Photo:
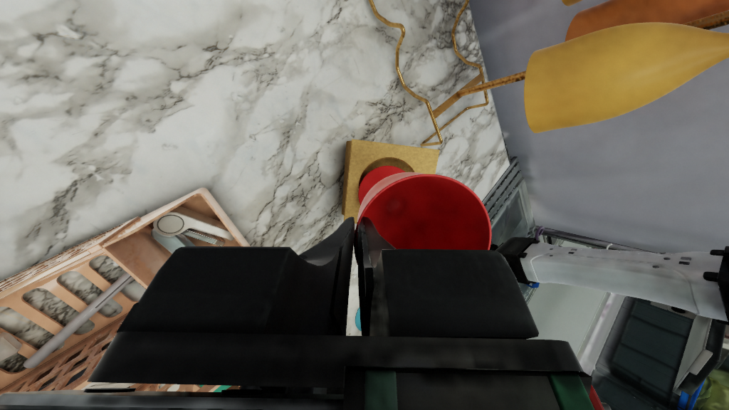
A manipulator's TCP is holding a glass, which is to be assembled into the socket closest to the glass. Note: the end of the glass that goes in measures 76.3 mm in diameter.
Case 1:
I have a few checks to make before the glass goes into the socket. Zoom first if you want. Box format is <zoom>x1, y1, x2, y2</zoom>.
<zoom>300, 140, 430, 270</zoom>
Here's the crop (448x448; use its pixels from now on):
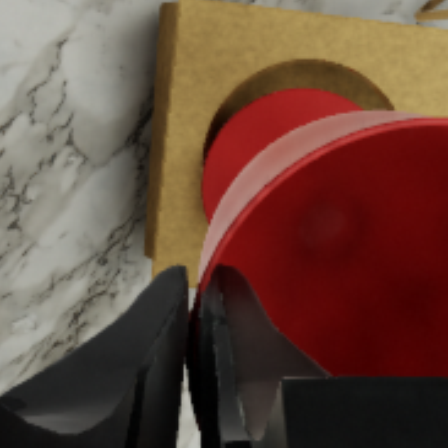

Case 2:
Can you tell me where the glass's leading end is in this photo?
[299, 187]

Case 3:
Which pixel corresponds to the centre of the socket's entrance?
[305, 165]

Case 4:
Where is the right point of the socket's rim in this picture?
[407, 164]

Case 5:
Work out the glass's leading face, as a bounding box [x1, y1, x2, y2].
[201, 88, 396, 281]

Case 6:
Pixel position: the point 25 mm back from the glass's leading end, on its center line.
[308, 200]

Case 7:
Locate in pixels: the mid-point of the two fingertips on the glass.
[202, 261]

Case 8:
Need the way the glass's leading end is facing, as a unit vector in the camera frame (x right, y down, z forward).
[-0.04, -0.23, 0.97]

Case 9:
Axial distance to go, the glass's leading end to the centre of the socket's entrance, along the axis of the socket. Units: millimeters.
Hard to tell from nearly end-on: about 0 to 18 mm. A side view would help.

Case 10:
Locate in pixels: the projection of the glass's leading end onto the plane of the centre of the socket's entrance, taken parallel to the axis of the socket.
[298, 186]

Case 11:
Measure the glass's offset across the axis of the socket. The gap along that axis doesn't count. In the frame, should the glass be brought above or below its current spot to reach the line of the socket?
Above

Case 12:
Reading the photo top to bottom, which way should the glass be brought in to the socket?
Toward the top

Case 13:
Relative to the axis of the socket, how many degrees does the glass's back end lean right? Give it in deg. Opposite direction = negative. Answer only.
+0.3
